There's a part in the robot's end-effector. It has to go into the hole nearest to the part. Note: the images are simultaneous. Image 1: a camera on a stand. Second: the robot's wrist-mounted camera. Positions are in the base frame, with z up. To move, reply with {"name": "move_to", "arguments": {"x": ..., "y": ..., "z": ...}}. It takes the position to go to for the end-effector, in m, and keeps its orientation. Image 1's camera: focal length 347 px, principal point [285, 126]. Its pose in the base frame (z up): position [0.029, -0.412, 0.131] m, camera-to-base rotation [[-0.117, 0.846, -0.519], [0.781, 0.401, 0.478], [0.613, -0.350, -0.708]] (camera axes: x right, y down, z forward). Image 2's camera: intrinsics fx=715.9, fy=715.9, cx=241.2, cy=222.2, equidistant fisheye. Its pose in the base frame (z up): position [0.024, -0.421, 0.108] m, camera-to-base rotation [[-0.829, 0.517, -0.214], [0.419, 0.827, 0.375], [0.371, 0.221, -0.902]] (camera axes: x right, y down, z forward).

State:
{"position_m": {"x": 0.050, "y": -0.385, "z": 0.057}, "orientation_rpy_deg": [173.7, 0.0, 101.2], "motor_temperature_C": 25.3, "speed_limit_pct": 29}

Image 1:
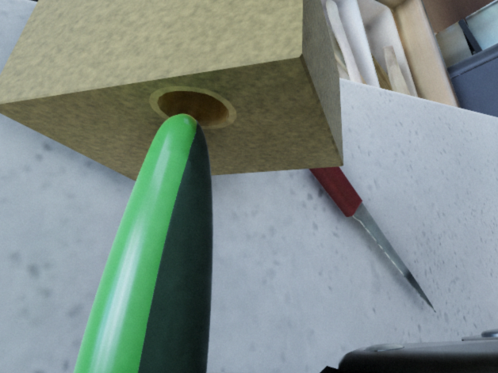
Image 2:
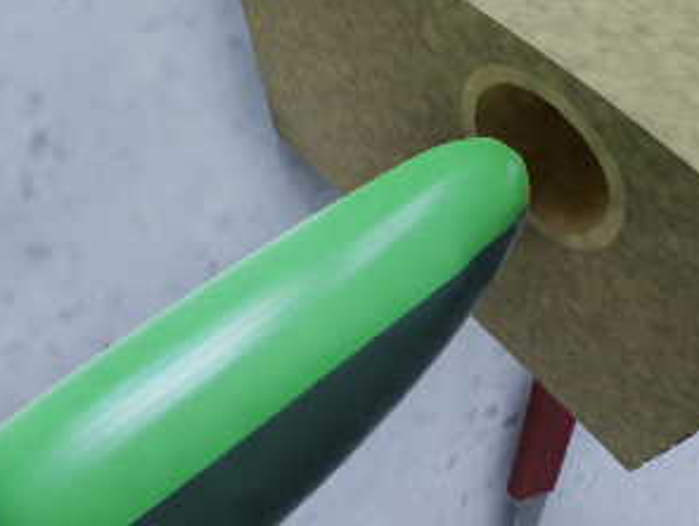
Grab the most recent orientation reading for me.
[173.7, 0.0, 101.2]

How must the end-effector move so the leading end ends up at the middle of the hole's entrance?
{"name": "move_to", "arguments": {"x": 0.048, "y": -0.384, "z": 0.058}}
